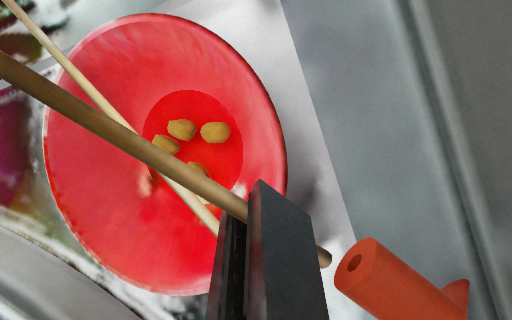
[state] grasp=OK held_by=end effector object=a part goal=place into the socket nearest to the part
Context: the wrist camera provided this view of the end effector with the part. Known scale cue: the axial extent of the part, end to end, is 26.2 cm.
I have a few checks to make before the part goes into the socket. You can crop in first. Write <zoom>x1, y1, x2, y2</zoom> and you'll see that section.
<zoom>290, 220, 390, 320</zoom>
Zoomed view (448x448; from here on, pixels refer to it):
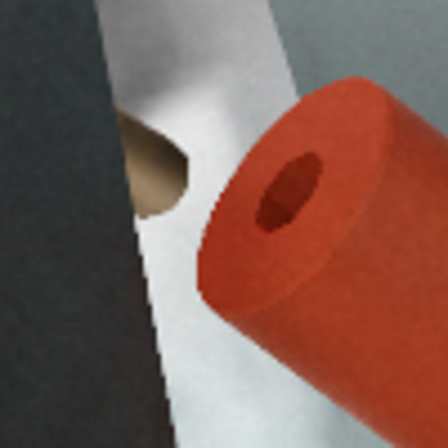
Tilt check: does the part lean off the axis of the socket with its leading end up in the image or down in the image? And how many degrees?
up, 4 degrees
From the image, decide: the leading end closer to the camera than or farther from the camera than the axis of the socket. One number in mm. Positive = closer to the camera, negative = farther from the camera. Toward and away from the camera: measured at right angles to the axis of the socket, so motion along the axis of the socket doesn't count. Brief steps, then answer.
Leading end at (168, 186), socket at (288, 192)
Gap along the axis ≈ 6.8 mm
Pushed straight in, it lands at (232, 235)
Its miss has a component of 19.7 px farther from the camera
Scale that way ≈ 5.45 px/mm
Offset = 19.7 / 5.45 = 3.6 mm
So: -3.6
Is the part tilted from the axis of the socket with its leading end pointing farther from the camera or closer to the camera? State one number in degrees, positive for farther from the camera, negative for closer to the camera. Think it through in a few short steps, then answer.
If it were straight, the part would be seen about 68° from end-on
It's seen about 50° from end-on
Its rear end leans 68 - 50 = 18° closer to the camera, so its leading end points farther from the camera
So: 18
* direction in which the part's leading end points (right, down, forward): [0.74, 0.50, 0.46]
